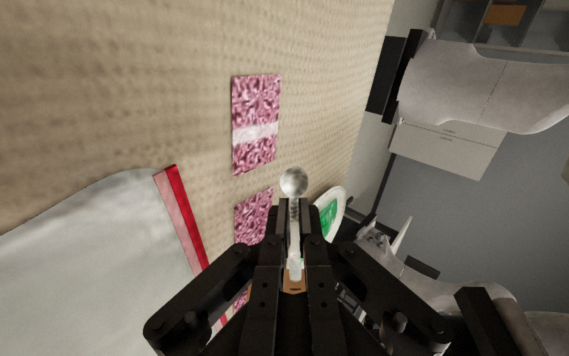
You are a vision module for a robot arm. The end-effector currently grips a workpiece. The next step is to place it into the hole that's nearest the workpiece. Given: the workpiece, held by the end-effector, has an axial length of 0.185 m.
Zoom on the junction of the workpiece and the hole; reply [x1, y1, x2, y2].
[240, 220, 340, 320]
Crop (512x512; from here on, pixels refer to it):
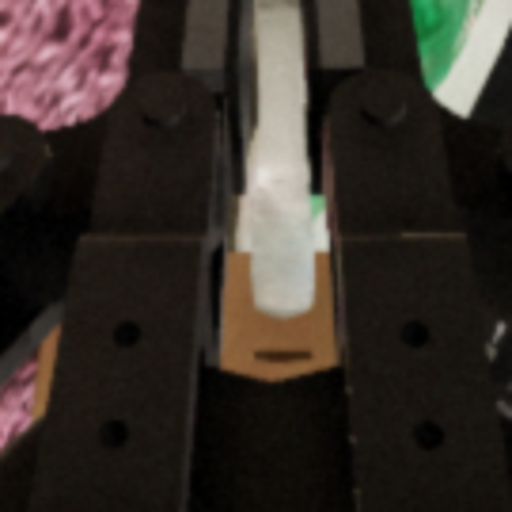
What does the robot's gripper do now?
Swing the workpiece's back end 7° away from the camera, pivoting on its leading end. Shift the workpiece 0.8 mm left and 3.8 mm away from the camera. Then guide it straight in.
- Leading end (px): (283, 315)
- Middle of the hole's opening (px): (282, 356)
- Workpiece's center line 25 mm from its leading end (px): (282, 270)
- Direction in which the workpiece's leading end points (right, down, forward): [0.04, 0.67, 0.74]
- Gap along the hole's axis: 27.8 mm
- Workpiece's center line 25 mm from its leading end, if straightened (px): (279, 256)
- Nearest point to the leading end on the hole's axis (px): (278, 298)
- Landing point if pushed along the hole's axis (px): (287, 372)
